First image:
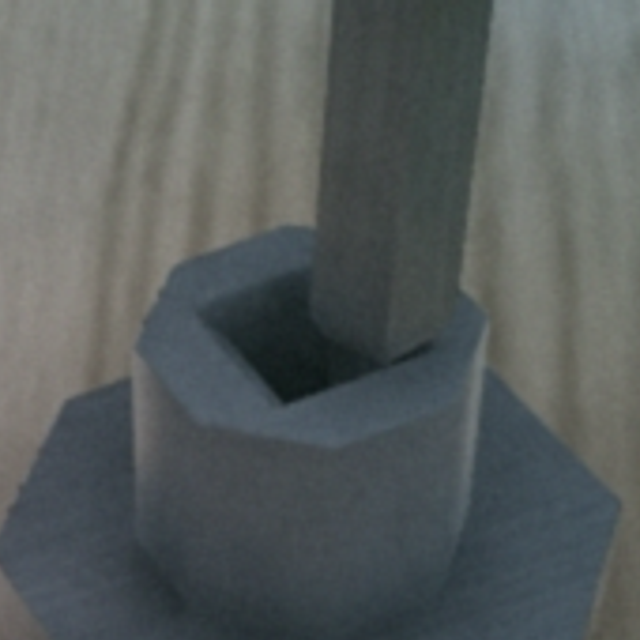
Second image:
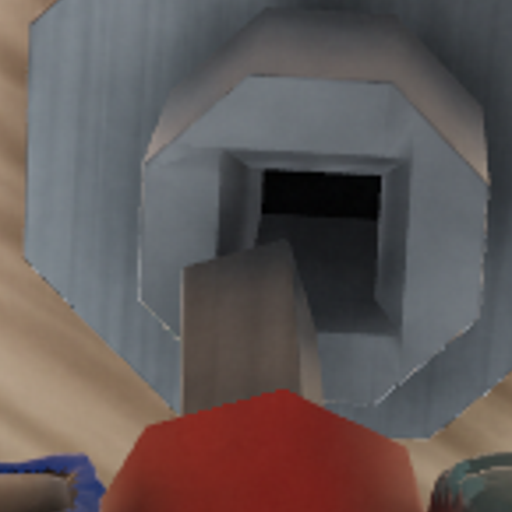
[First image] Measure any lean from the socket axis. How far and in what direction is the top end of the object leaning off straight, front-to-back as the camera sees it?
7° away from the camera
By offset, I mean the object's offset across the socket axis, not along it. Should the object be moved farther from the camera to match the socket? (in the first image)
Yes
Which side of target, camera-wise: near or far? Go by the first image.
Near.
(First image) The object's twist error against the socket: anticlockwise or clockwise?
The twist error is anticlockwise.
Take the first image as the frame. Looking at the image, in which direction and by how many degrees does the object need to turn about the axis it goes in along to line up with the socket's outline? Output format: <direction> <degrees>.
clockwise 18
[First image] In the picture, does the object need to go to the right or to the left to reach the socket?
It needs to go to the left.
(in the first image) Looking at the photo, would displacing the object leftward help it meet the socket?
Yes
